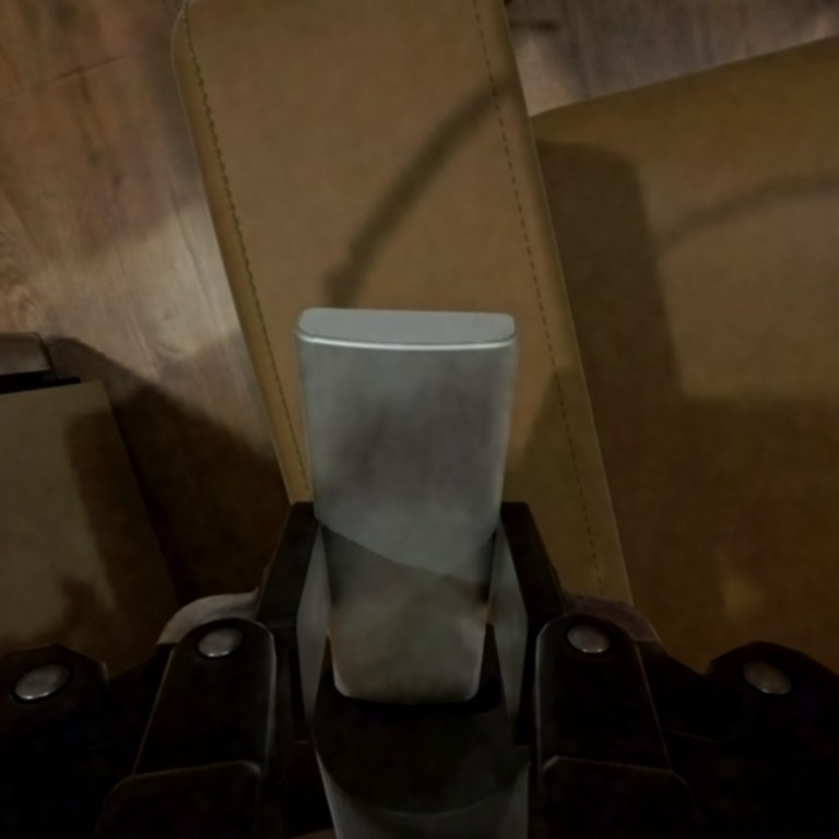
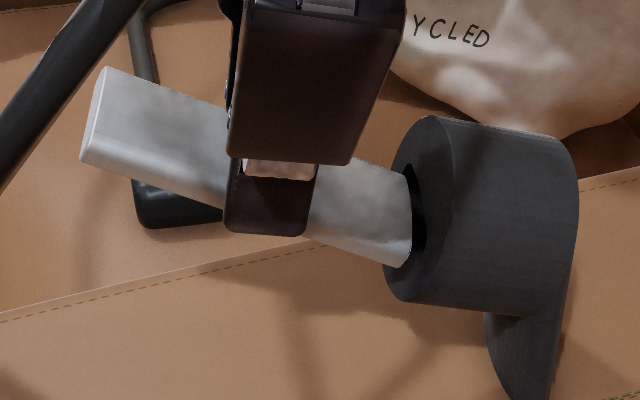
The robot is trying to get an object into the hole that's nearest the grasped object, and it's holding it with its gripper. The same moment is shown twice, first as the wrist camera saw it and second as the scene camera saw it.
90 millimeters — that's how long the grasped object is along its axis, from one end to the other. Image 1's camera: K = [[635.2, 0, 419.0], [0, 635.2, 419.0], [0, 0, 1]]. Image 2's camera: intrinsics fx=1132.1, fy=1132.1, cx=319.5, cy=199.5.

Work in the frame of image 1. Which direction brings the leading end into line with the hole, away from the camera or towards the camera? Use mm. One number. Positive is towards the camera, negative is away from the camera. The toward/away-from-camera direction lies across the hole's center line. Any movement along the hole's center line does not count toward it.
+0.9
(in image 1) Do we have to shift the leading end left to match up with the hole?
No
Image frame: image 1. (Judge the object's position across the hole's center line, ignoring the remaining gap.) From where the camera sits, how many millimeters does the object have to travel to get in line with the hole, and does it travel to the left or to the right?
4.5 mm, to the right
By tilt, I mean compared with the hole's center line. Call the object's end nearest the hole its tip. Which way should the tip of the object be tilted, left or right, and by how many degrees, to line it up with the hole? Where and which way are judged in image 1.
Right, 4 degrees
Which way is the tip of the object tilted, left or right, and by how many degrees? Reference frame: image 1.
Left, 4 degrees
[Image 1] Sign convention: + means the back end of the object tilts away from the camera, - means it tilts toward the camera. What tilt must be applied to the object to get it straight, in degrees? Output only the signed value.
+9
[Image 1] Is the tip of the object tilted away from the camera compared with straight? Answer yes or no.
yes
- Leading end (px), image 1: (406, 685)
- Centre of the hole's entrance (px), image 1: (428, 696)
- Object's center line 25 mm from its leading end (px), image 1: (406, 616)
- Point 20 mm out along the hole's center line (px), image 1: (420, 632)
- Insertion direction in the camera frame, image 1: [0.08, 0.88, 0.46]
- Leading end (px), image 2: (404, 218)
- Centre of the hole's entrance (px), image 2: (414, 207)
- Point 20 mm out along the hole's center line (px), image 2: (347, 197)
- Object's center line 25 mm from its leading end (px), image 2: (323, 189)
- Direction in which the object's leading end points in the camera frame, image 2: [0.90, 0.31, 0.31]
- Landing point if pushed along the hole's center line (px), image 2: (416, 220)
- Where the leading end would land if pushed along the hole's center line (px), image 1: (408, 696)
